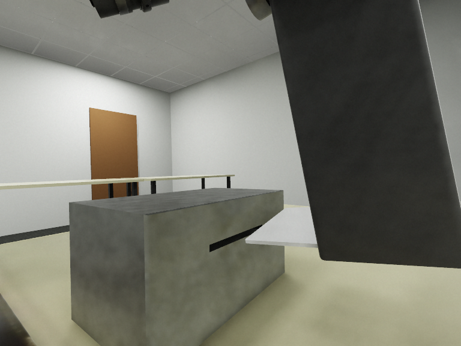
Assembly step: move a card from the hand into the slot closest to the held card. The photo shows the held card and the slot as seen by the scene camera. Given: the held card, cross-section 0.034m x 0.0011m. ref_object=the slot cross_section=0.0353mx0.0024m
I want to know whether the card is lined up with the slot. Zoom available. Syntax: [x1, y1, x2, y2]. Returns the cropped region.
[170, 150, 320, 300]
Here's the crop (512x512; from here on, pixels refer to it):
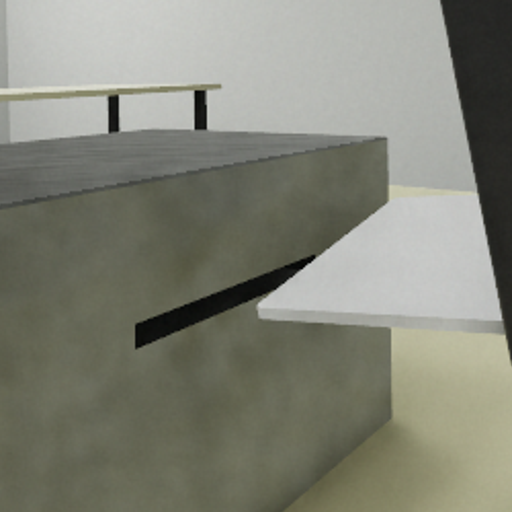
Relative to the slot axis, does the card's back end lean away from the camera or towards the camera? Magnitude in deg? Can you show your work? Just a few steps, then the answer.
Leading end at (335, 248)
10 mm back along its center line: (422, 249)
If it were straight, that would be at (423, 260)
The difference has a component of 1.3 px towards the camera
At about 3.73 px/mm, that's 1.3 / 3.73 = 0.3 mm
Its back end leans asin(0.3 / 10) = 2° that way, so its leading end points away from the camera
So: towards, 2°
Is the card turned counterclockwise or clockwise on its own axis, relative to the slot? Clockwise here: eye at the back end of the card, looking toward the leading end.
counterclockwise
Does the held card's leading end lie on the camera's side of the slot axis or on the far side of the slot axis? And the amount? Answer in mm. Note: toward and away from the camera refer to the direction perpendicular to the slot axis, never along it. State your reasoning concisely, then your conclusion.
Leading end at (335, 248), slot at (239, 294)
Gap along the axis ≈ 10.1 mm
Pushed straight in, it lands at (258, 238)
Its miss has a component of 11.6 px away from the camera
Scale that way ≈ 4.71 px/mm
Offset = 11.6 / 4.71 = 2.5 mm
So: far side, 2.5 mm
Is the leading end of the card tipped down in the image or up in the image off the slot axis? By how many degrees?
down, 6°
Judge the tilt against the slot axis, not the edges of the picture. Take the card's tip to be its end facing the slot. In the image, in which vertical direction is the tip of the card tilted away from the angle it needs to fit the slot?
Down
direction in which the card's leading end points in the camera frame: [-0.79, 0.12, 0.60]
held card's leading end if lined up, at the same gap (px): (318, 308)
